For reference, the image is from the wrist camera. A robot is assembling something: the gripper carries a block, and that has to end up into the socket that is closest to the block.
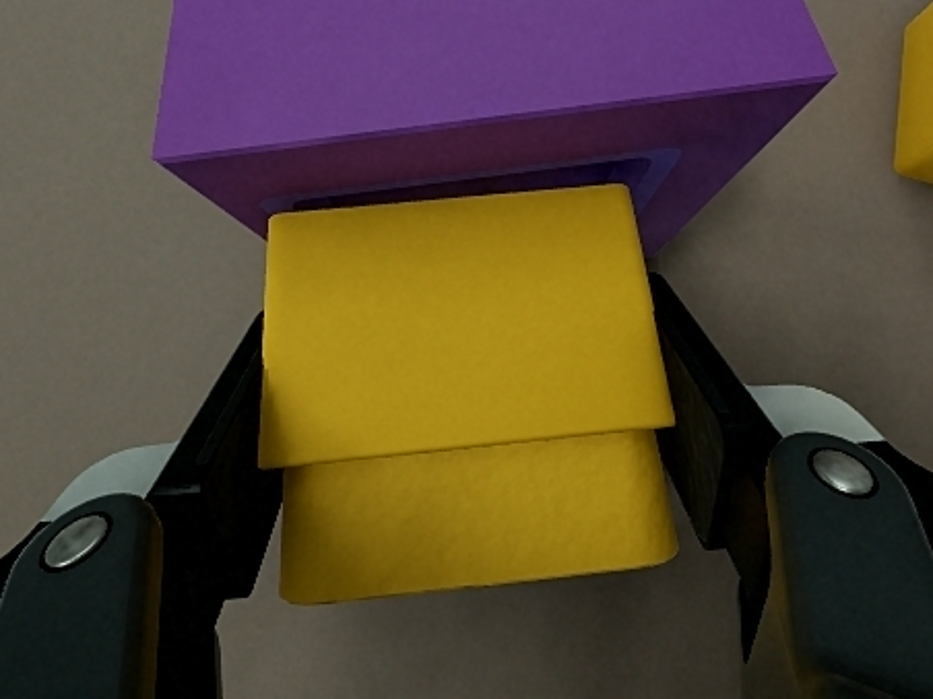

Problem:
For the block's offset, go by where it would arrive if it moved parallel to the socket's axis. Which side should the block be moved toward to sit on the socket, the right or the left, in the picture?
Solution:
right
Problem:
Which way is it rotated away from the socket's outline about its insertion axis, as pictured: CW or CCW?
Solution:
CW
